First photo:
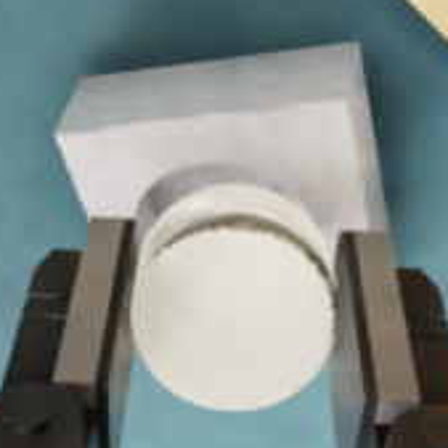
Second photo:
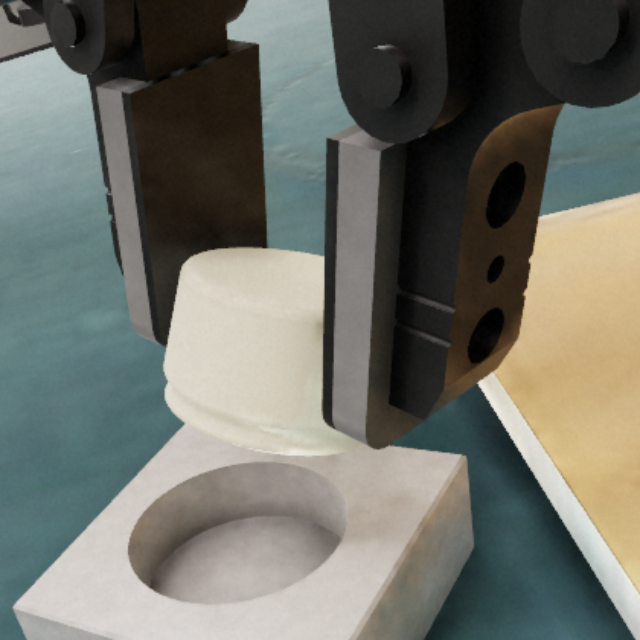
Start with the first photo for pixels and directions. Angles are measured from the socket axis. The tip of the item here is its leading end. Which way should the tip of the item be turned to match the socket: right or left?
Right
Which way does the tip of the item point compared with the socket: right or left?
Left
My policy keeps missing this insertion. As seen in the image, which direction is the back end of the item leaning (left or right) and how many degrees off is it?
Right, 5.3 degrees
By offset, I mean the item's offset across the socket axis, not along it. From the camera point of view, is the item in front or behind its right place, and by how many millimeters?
In front, 8.7 mm
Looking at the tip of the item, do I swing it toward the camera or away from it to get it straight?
Toward
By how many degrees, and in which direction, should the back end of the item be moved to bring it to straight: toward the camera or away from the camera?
21.4°, away from the camera
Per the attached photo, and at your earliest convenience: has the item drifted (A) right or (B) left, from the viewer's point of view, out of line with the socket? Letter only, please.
A
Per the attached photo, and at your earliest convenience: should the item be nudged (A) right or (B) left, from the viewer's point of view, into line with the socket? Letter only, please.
B
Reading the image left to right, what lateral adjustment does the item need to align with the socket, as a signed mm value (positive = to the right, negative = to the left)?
-2.7 mm
